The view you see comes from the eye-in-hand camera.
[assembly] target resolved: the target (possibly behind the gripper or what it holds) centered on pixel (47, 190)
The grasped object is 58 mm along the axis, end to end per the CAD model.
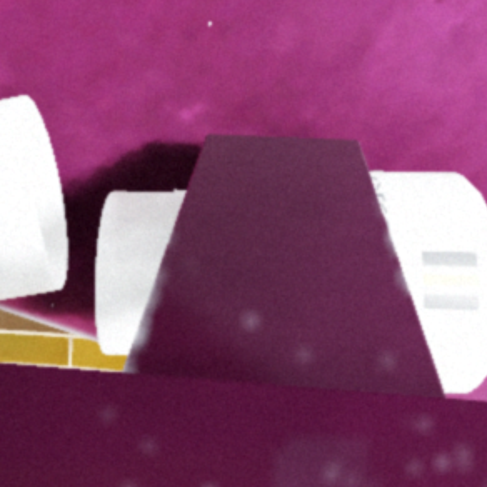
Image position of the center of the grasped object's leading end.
(108, 271)
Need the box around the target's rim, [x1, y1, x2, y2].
[25, 108, 66, 273]
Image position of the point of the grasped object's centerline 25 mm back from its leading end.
(262, 274)
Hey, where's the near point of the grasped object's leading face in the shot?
(94, 278)
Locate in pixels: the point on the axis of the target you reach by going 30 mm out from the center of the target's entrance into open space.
(232, 155)
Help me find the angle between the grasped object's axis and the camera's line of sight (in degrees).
81
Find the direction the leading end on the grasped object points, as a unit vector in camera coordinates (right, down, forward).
[-1.00, -0.01, 0.05]
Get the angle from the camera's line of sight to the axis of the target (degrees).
81
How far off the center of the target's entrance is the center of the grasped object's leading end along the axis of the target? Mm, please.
6.8 mm
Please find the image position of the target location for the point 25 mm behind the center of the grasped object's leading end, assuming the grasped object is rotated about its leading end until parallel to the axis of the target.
(258, 241)
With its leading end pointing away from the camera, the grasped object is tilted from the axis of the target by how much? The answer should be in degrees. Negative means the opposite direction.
4
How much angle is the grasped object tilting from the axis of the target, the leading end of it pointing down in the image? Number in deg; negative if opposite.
-12
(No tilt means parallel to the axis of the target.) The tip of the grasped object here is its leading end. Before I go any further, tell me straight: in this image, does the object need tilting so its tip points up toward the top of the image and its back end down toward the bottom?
No
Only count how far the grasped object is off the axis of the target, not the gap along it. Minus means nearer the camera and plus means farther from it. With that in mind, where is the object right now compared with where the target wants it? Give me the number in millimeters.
+4.8 mm
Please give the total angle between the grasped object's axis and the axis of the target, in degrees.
12
